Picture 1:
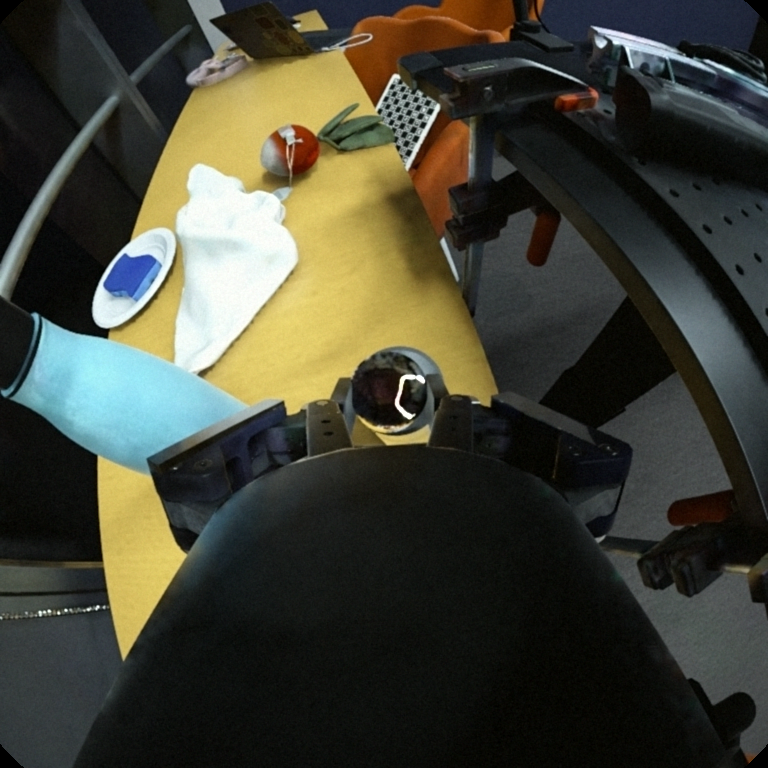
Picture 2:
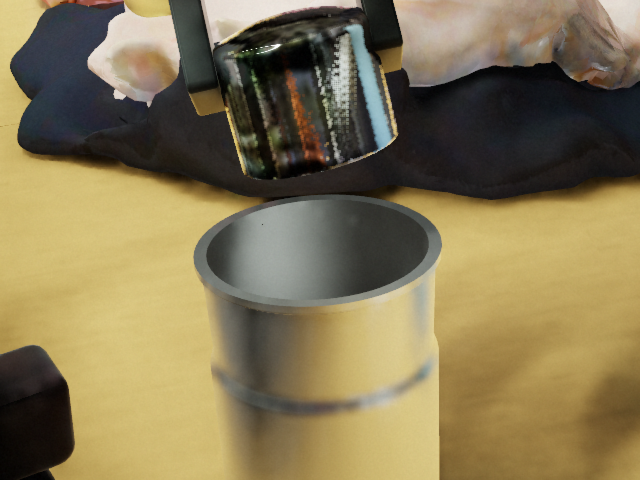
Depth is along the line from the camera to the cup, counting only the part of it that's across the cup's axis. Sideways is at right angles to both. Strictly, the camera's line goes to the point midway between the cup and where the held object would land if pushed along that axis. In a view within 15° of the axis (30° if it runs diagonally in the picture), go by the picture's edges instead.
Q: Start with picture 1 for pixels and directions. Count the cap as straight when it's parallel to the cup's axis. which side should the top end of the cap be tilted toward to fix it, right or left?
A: left

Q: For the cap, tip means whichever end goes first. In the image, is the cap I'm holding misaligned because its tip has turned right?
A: No

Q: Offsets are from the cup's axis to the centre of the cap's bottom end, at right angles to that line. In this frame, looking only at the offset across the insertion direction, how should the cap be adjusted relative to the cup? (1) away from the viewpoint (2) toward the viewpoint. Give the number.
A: 1

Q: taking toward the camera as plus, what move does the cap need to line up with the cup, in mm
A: -9.4 mm

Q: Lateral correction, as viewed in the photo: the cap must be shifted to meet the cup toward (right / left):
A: Right

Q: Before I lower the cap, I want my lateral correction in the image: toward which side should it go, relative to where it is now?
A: The right.

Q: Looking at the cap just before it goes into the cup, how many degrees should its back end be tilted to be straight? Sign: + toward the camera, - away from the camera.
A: -14°

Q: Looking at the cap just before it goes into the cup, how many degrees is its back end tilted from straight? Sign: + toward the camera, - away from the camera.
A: +14°

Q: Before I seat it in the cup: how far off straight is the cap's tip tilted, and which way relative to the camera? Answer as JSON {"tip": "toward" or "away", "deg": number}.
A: {"tip": "away", "deg": 14}
